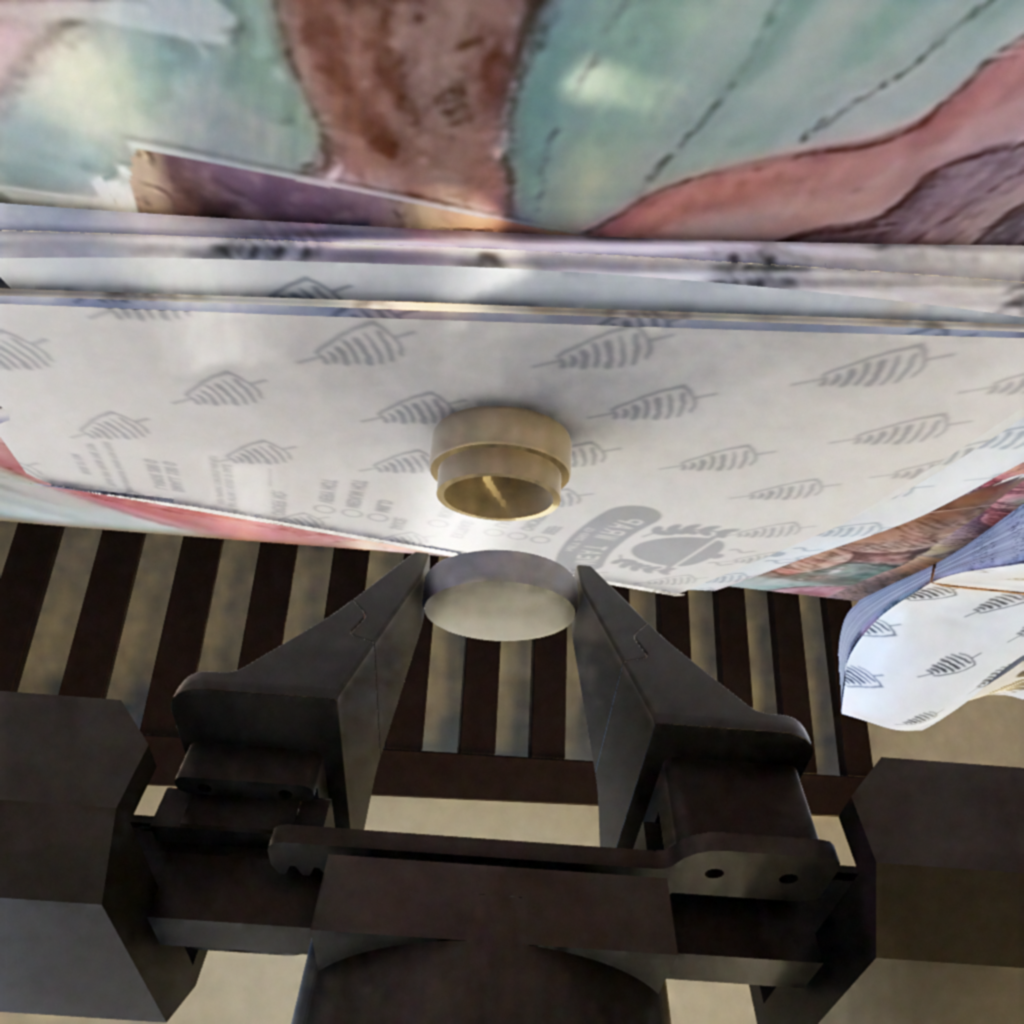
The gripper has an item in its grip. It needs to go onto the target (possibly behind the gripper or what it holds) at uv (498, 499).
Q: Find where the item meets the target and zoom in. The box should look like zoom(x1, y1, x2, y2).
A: zoom(370, 390, 640, 660)
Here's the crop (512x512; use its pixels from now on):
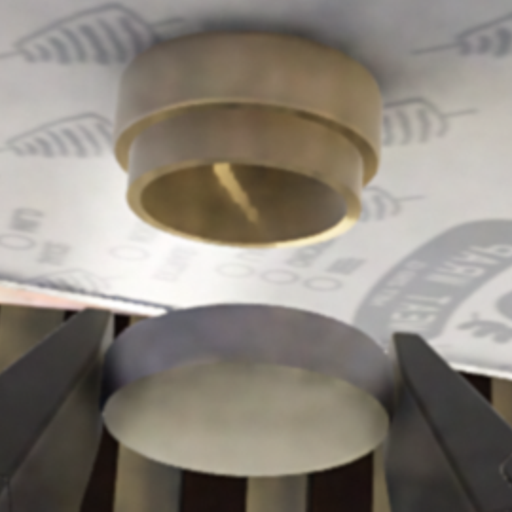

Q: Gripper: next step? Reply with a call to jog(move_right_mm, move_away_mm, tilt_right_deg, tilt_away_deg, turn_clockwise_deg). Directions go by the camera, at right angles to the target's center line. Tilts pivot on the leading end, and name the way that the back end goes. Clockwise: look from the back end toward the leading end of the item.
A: jog(-1.9, -0.1, -1, 9, 0)

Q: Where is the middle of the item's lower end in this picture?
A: (248, 368)

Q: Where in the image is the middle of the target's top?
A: (243, 206)

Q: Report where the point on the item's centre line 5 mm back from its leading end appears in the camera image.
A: (247, 402)

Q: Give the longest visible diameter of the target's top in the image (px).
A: 237 px

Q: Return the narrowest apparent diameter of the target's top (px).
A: 91 px

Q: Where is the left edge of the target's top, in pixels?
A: (124, 200)

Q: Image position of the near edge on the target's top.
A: (245, 157)

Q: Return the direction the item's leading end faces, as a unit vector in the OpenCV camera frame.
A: [0.03, -0.86, 0.51]

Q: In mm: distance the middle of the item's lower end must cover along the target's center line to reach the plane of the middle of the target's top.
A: 23.8 mm

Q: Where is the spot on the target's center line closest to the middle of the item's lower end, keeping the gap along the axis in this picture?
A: (234, 367)

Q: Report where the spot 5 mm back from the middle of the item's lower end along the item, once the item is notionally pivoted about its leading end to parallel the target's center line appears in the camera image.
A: (246, 404)

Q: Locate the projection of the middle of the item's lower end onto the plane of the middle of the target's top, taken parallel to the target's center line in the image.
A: (256, 207)
